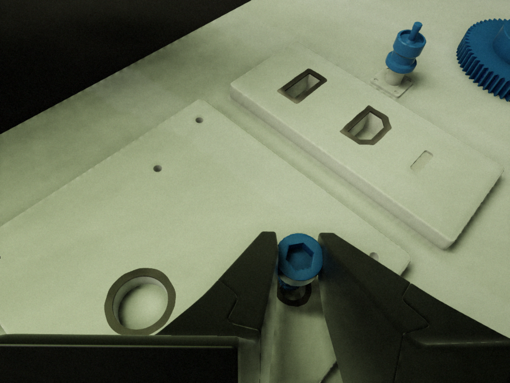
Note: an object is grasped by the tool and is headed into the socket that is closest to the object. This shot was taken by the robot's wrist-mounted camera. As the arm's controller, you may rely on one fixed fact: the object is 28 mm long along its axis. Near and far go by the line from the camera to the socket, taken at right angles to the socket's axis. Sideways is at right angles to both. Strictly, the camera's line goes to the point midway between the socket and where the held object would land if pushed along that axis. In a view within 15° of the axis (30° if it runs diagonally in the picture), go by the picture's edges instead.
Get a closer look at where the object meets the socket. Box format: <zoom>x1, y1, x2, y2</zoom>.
<zoom>230, 200, 350, 320</zoom>
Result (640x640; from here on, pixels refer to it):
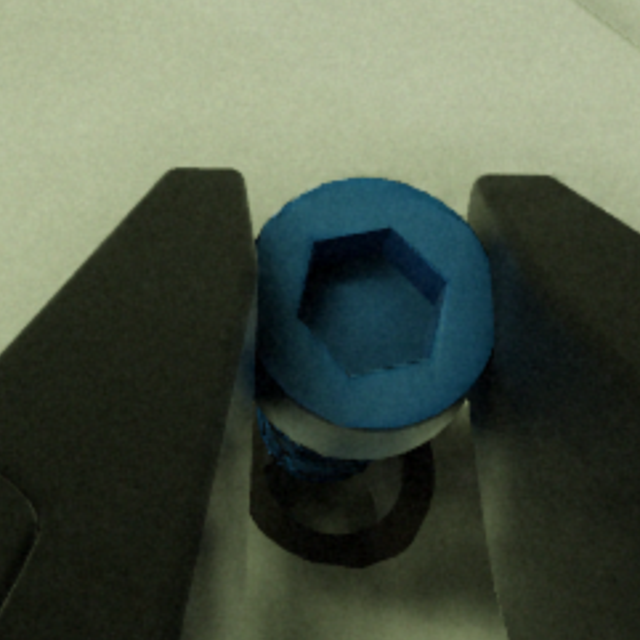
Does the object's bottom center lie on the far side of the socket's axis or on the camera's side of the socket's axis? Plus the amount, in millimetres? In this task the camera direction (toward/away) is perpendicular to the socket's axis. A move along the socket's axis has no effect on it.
Far side, 2 mm
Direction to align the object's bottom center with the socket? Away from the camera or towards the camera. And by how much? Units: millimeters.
Towards, 2 mm
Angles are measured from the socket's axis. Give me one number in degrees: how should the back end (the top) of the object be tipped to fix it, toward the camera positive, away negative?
-10°
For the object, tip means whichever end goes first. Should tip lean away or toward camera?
toward
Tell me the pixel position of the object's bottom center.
(322,414)
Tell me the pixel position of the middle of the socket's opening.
(333,464)
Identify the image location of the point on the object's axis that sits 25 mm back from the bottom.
(364,315)
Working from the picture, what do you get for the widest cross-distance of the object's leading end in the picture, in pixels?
137 px
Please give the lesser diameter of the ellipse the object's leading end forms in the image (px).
131 px
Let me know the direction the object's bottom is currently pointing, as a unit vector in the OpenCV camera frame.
[0.00, 0.41, 0.91]
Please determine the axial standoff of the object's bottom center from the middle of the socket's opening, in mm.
2 mm
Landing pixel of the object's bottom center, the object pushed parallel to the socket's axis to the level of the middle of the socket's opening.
(317,426)
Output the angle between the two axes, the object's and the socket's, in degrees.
10°
